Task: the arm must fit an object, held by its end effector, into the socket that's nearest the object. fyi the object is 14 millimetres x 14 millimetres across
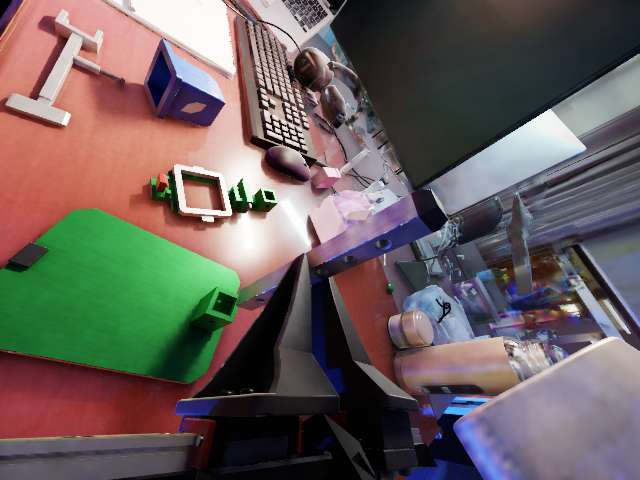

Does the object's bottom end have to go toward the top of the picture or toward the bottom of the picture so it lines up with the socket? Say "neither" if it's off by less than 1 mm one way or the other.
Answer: up
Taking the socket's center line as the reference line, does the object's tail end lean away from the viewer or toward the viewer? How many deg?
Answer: away, 4°
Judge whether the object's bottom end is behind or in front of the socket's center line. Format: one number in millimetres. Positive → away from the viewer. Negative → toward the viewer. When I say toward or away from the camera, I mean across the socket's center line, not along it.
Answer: 6
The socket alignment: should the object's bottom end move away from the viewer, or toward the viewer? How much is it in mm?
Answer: toward, 6 mm
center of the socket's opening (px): (224, 304)
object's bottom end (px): (244, 301)
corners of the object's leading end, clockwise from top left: (239, 291), (252, 296), (249, 311), (234, 306)
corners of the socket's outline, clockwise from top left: (219, 292), (236, 298), (230, 316), (212, 309)
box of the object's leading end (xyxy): [234, 291, 252, 311]
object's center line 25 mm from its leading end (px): (261, 292)
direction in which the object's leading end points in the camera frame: [-0.71, 0.41, 0.57]
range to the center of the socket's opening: 21.0 cm
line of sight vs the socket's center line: 24°
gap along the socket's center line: 18 mm
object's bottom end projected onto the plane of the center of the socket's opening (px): (234, 306)
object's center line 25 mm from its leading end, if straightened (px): (259, 292)
